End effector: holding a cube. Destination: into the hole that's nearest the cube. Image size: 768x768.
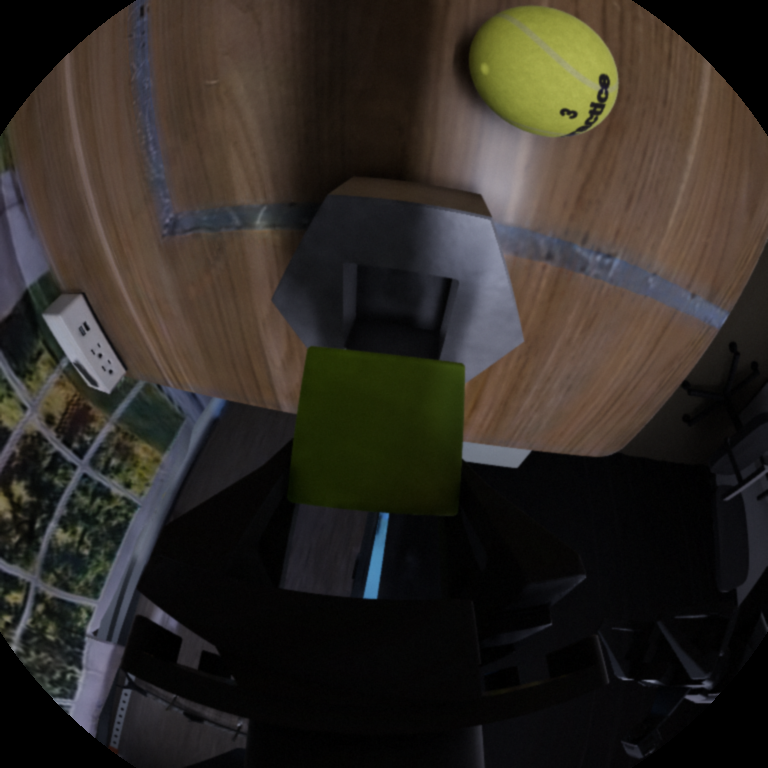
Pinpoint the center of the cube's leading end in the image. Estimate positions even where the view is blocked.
(381,375)

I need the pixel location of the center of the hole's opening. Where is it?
(395,317)

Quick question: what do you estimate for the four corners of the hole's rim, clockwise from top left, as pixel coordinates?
(342,262), (459,280), (438,364), (343,348)

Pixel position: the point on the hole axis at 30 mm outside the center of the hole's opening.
(386,353)

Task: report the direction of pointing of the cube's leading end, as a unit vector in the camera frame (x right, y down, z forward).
[0.09, -0.96, 0.26]

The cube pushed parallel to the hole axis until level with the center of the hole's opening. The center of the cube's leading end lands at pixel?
(396,315)

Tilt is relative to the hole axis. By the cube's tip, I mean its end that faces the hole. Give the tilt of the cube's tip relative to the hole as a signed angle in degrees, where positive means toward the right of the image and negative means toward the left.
-8°

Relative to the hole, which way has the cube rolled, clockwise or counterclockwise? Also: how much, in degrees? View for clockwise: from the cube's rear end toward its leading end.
Clockwise, 4°

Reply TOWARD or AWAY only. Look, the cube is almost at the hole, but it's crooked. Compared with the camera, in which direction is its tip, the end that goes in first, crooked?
TOWARD

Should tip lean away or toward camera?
away

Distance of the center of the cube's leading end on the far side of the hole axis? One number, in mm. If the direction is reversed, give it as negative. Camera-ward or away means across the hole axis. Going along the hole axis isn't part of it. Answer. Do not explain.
-1

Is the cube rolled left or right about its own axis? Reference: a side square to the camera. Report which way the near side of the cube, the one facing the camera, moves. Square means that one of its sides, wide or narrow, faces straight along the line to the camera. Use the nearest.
Right
